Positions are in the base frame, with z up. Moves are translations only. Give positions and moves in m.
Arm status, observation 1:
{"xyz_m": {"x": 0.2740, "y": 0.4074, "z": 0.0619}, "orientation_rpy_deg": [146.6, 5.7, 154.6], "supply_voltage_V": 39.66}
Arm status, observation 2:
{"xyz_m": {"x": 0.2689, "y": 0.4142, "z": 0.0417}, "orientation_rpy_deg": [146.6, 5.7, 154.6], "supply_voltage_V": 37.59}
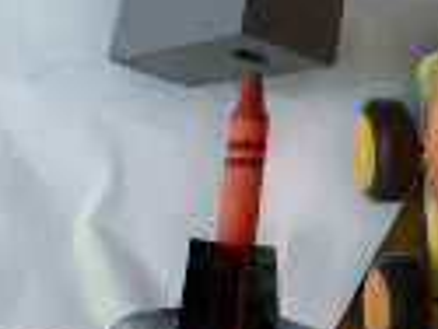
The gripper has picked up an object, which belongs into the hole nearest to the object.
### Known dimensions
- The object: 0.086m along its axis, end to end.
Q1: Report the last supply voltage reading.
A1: 37.59 V
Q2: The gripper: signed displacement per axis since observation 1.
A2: {"x": -0.0051, "y": 0.0068, "z": -0.0202}
